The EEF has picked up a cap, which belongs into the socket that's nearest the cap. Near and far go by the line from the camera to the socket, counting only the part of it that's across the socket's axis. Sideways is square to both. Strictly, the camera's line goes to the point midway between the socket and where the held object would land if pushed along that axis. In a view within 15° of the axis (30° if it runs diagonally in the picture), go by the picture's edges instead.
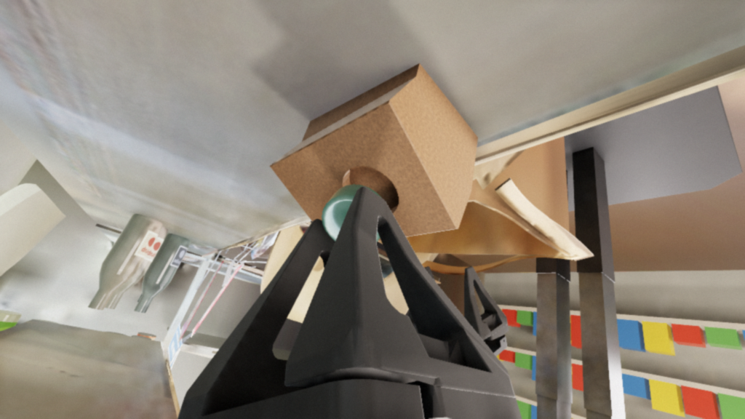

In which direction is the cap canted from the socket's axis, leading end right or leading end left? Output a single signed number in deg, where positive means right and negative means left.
-4
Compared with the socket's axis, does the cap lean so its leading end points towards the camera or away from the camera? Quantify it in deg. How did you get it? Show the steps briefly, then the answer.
Leading end at [358, 211]
10 mm back along its center line: [352, 222]
If it were straight, that would be at [348, 225]
The difference has a component of 3.7 px towards the camera
At about 1.39 px/mm, that's 3.7 / 1.39 = 2.7 mm
Its rear end leans asin(2.7 / 10) = 16° that way, so its leading end points away from the camera
Final answer: 16° away
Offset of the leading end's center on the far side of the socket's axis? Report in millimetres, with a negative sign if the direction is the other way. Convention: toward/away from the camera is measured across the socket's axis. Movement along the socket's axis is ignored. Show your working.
Leading end at [358, 211], socket at [369, 193]
Gap along the axis ≈ 8.9 mm
Pushed straight in, it lands at [366, 200]
Its miss has a component of 7.3 px away from the camera
Scale that way ≈ 1.44 px/mm
Offset = 7.3 / 1.44 = 5.1 mm
Final answer: 5.1
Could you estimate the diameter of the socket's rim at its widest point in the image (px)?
62
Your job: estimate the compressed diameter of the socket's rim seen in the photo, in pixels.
44
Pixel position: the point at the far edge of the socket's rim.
[357, 209]
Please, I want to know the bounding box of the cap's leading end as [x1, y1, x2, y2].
[330, 184, 387, 236]
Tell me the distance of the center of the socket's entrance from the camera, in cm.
13.9 cm
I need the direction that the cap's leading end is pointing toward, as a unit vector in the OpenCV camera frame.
[0.24, -0.48, 0.84]
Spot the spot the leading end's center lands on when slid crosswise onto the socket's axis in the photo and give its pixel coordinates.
[361, 204]
